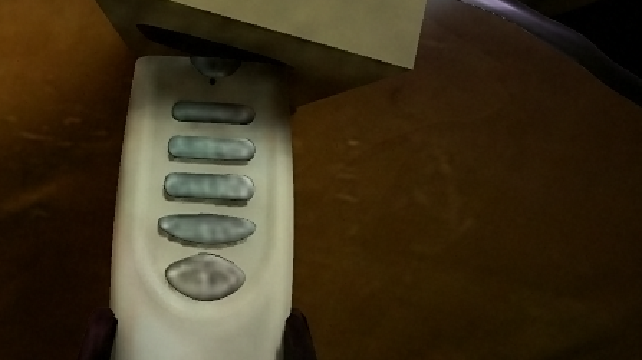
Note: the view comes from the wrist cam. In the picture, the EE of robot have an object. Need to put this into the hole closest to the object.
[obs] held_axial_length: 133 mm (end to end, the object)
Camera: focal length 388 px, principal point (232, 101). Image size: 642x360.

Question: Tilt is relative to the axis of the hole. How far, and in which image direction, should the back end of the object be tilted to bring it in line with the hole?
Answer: 12° to the left

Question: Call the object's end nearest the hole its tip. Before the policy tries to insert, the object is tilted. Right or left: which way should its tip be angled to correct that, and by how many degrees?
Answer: Right, 12 degrees

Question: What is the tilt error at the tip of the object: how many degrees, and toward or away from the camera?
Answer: 11° away from the camera

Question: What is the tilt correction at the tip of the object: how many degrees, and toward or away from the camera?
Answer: 11° toward the camera
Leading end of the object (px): (211, 68)
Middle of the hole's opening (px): (215, 52)
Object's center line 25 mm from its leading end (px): (208, 141)
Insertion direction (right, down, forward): [0.25, -0.96, 0.12]
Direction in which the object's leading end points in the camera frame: [0.02, -0.96, 0.29]
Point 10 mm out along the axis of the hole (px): (208, 80)
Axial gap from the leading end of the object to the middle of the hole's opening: 5.7 mm
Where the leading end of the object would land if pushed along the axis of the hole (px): (216, 51)
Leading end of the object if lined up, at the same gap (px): (211, 68)
